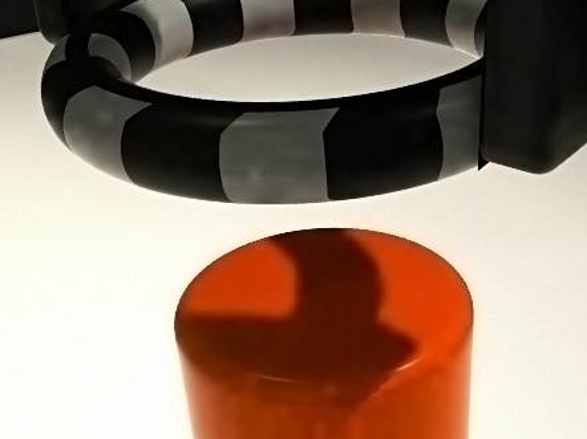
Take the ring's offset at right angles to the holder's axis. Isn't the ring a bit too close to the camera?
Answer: Yes
